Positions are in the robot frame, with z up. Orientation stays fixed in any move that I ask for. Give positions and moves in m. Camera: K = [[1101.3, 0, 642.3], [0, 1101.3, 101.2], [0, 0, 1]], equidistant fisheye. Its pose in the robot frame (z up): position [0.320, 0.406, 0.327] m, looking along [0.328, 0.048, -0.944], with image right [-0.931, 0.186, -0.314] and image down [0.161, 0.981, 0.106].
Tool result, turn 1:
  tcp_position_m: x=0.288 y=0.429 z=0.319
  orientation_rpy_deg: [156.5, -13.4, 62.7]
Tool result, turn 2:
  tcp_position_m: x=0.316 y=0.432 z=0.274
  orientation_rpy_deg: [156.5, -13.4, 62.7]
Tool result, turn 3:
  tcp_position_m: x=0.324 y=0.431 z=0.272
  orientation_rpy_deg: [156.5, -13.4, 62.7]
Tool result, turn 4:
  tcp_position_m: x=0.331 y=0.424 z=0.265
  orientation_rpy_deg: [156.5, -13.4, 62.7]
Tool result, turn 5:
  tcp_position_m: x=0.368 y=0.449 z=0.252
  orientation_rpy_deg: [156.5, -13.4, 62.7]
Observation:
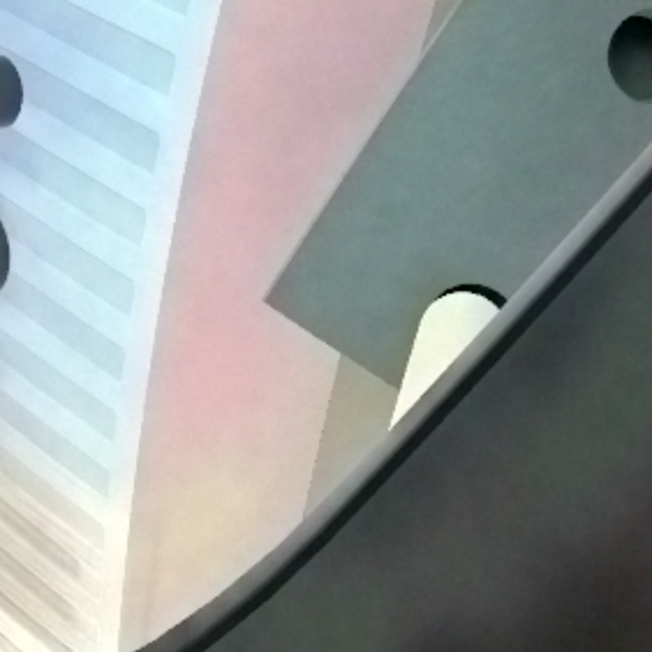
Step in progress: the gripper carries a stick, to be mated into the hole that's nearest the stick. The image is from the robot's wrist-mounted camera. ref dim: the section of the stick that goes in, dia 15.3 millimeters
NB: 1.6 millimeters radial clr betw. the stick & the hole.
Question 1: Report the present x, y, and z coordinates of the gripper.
x=0.368 y=0.449 z=0.252

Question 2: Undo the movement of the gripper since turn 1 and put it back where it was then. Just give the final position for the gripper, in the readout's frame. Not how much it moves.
x=0.288 y=0.429 z=0.319

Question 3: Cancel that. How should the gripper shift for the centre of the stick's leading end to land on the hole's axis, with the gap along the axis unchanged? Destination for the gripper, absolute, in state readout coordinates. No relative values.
x=0.368 y=0.454 z=0.252

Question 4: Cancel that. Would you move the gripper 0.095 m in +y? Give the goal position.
x=0.368 y=0.544 z=0.252

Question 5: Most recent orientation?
[156.5, -13.4, 62.7]
